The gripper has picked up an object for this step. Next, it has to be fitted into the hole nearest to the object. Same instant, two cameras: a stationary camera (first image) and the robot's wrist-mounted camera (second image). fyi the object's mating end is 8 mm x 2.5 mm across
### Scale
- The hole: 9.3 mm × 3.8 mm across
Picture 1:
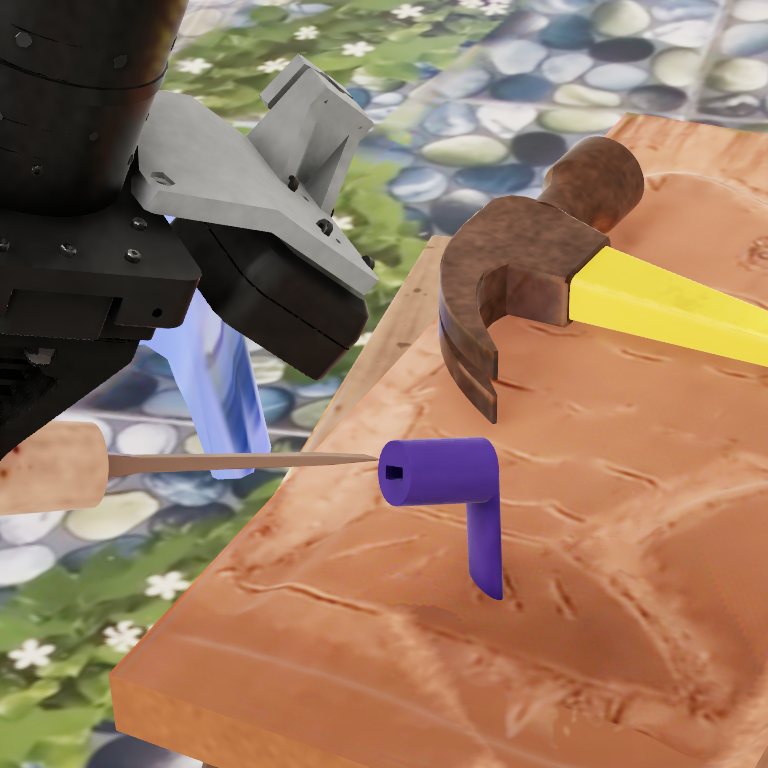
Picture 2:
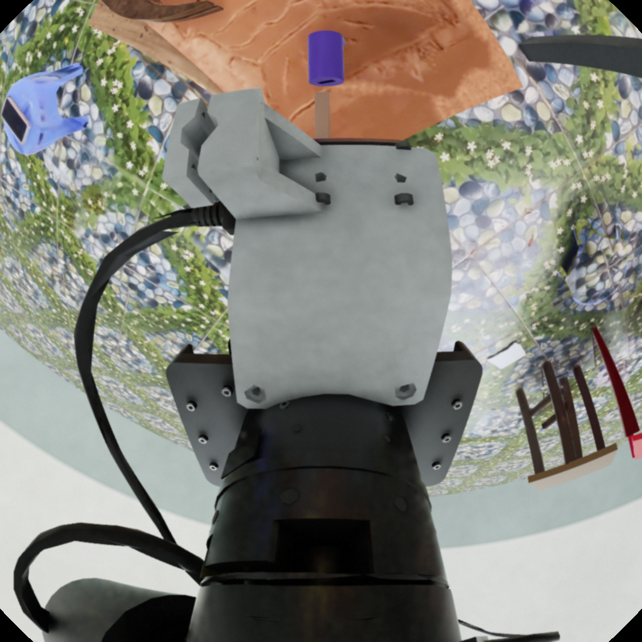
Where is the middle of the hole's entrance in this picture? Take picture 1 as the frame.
[394, 473]

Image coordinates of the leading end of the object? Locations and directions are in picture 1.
[371, 457]

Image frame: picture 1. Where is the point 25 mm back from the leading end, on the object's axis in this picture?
[289, 459]

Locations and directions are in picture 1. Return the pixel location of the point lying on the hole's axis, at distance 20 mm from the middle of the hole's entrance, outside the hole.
[329, 476]

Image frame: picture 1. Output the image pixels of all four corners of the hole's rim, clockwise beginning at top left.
[385, 465], [402, 467], [402, 481], [385, 478]

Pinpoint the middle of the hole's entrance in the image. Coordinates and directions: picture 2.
[326, 81]

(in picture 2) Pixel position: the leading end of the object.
[321, 92]

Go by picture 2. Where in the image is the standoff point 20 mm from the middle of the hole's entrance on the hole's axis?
[327, 116]

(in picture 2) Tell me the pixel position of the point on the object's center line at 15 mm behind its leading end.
[322, 119]

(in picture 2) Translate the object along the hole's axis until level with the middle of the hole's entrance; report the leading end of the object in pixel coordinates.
[321, 79]

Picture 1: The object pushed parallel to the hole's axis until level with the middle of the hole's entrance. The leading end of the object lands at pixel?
[394, 456]

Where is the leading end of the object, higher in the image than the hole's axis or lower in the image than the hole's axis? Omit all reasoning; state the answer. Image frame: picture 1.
higher

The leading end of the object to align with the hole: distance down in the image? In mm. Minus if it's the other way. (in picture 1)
+4.5

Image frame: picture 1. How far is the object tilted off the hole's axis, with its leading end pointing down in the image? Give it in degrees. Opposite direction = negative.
+1

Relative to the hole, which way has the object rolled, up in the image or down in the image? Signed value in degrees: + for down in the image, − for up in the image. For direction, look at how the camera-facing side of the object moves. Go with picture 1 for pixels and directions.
+4

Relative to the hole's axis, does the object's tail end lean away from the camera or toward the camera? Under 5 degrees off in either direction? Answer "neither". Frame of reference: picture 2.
neither
